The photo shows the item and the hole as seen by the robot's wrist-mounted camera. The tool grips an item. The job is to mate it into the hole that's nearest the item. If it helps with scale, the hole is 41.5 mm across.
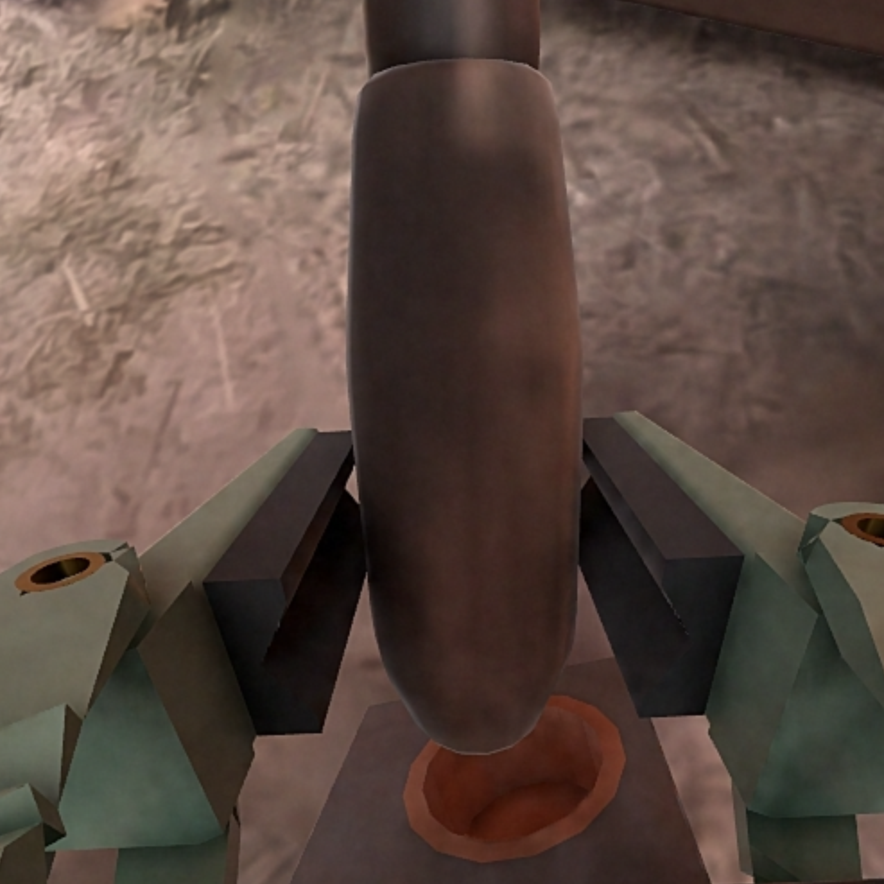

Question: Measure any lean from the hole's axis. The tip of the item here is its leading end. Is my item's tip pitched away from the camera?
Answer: Yes.

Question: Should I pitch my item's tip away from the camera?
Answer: No.

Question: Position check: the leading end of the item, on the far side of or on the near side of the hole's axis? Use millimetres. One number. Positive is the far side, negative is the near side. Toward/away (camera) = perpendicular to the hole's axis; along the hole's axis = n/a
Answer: 0.9

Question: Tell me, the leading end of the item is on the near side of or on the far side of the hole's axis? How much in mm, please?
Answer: far side, 0.9 mm

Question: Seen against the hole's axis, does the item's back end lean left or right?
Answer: right

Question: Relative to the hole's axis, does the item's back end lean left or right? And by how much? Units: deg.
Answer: right, 12°

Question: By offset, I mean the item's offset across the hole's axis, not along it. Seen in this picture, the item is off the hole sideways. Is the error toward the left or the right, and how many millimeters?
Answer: Toward the left, 3.0 mm

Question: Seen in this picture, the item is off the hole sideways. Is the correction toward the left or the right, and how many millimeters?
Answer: Toward the right, 3.0 mm
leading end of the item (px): (477, 706)
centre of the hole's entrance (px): (510, 762)
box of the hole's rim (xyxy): [422, 705, 601, 839]
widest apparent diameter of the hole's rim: 186 px
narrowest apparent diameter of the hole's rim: 128 px
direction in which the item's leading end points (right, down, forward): [0.04, 0.84, 0.55]
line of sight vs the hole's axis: 51°
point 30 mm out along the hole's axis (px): (473, 650)
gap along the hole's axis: 16.4 mm
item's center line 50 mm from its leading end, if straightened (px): (403, 490)
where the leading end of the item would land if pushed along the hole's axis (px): (497, 764)
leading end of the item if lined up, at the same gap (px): (490, 703)
